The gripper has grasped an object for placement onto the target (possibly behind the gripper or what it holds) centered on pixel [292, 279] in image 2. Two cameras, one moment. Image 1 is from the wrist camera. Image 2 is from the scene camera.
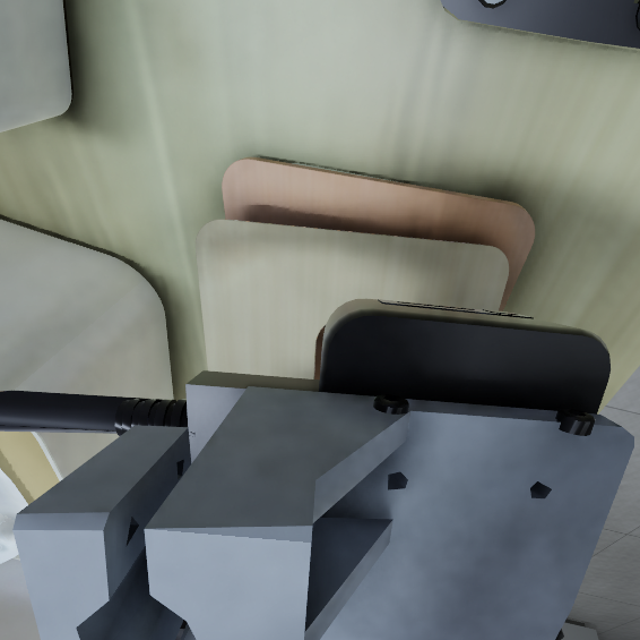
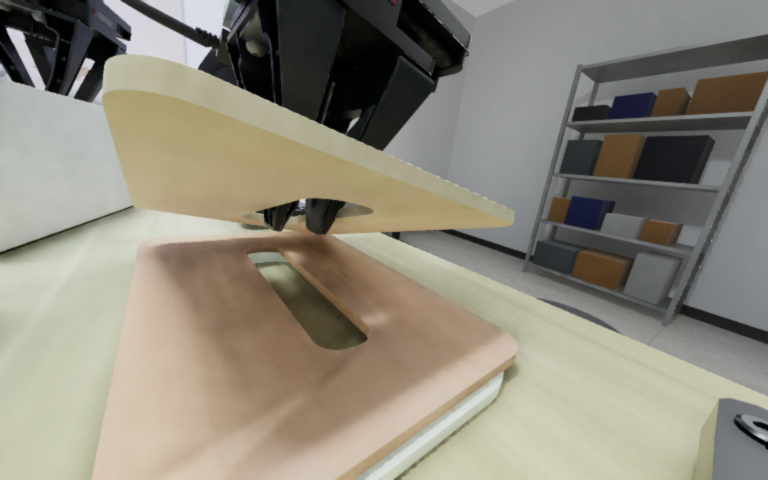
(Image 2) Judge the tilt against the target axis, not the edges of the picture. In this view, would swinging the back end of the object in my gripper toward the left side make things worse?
No
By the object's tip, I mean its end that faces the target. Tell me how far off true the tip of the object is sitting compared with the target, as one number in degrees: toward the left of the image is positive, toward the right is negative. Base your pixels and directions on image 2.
4°
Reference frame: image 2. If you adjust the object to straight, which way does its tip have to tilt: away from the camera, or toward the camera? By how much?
Away from the camera, 19 degrees
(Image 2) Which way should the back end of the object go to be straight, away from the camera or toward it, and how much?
Toward the camera, 19 degrees.
